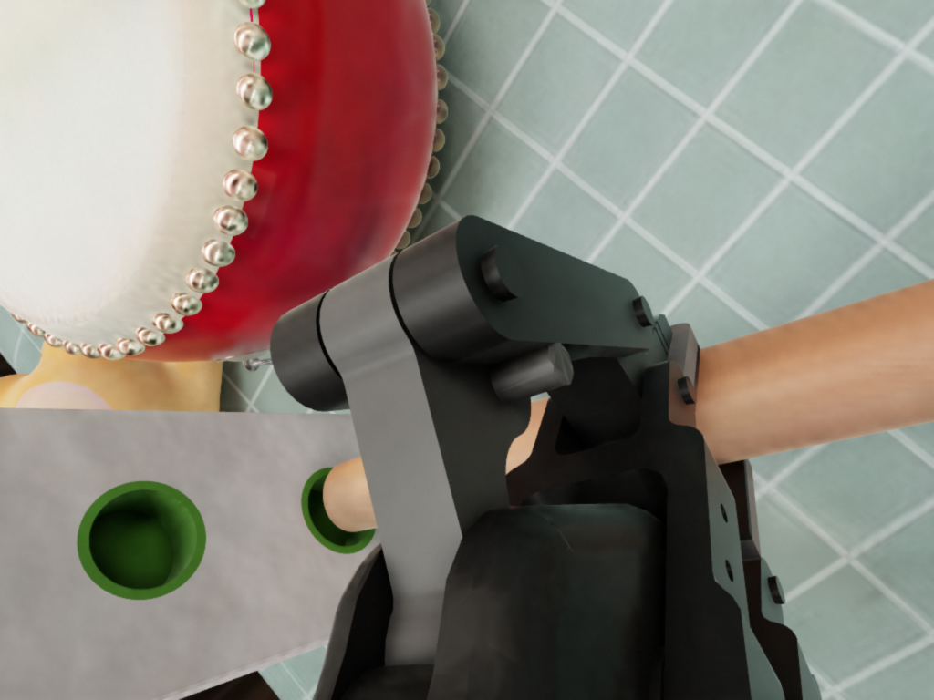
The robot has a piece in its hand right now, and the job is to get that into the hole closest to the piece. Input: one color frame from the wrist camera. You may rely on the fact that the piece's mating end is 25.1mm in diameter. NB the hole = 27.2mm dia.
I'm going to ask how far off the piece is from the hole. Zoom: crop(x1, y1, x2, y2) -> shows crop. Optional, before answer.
crop(230, 330, 520, 620)
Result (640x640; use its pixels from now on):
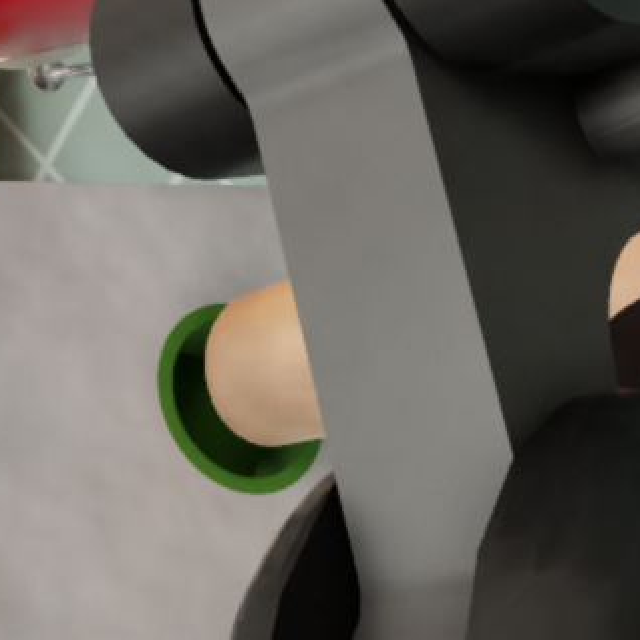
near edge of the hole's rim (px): (187, 434)

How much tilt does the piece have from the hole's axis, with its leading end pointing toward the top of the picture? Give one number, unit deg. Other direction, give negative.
14

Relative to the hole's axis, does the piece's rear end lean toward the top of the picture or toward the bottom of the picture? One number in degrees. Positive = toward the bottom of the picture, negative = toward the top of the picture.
14
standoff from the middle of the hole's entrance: 4 mm
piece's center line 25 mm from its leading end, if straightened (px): (351, 305)
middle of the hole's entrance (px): (244, 395)
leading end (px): (255, 369)
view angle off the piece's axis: 43 deg

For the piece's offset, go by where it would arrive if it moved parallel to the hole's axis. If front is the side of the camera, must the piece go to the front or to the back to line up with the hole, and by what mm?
To the front, 1 mm.
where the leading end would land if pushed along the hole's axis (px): (241, 379)
